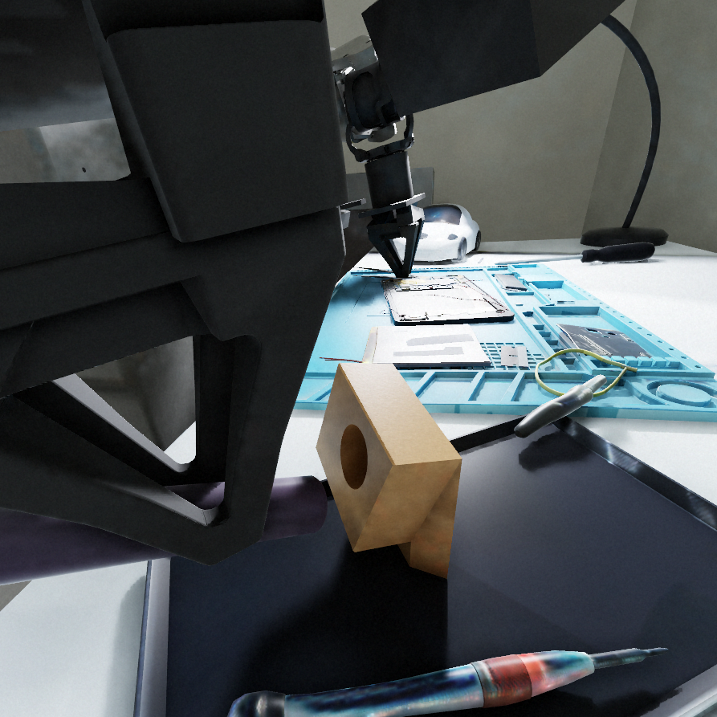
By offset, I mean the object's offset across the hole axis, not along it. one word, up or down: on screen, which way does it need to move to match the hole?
up

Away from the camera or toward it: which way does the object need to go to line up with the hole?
toward

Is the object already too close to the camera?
No

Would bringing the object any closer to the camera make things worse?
No

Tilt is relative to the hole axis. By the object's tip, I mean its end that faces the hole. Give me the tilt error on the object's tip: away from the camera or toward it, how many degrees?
Away from the camera, 10.1°
